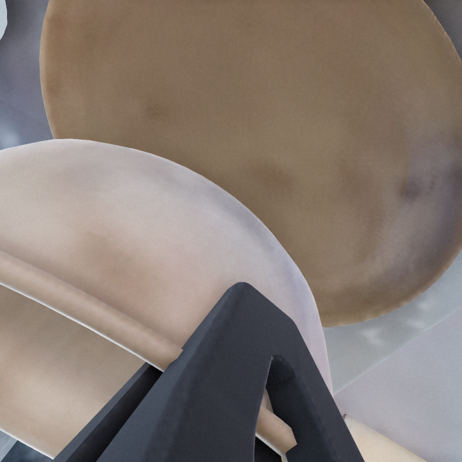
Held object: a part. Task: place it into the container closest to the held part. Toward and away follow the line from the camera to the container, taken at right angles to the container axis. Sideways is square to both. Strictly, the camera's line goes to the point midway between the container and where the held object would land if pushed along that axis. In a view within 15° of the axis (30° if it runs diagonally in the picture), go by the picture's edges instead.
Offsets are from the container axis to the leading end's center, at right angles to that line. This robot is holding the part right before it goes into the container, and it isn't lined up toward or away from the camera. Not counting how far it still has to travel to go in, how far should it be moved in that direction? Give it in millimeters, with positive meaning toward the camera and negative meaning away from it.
+34.6 mm
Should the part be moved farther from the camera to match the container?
No
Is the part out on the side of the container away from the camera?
Yes
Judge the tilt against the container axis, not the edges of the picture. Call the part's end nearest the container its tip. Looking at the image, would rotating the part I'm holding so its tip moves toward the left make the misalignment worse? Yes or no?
Yes
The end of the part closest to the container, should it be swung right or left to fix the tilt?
It should be swung right.
